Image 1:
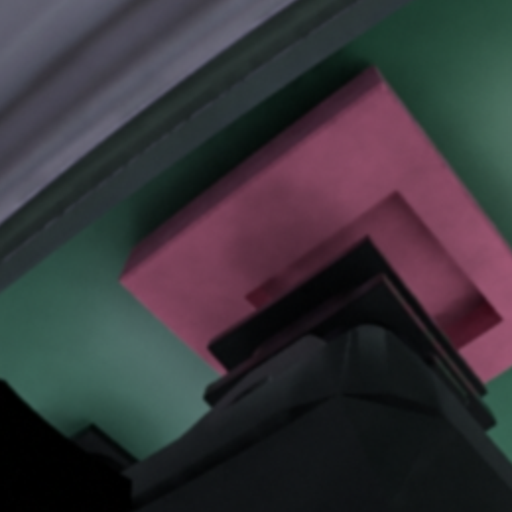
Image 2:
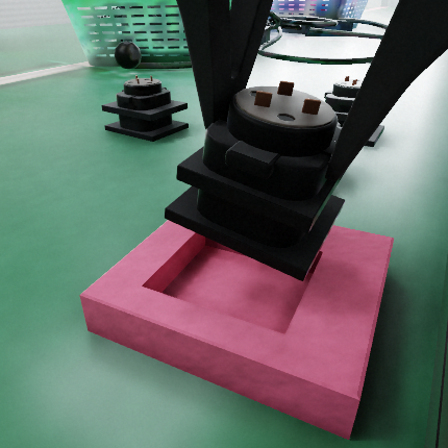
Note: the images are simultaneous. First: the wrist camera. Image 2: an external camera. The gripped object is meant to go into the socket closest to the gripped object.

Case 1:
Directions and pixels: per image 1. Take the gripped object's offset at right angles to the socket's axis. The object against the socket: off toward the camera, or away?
away
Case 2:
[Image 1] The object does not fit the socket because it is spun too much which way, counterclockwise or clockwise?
clockwise
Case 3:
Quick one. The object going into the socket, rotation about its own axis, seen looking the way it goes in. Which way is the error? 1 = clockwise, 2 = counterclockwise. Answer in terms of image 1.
1
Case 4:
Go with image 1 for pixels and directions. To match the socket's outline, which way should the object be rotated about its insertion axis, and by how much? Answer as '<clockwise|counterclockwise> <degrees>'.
counterclockwise 2
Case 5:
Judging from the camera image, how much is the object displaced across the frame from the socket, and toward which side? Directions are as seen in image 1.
8 mm toward the left
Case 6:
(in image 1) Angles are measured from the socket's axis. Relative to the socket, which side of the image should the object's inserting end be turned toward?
Left
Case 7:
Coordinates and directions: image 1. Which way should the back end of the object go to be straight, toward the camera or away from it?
Away from the camera, by 11°.
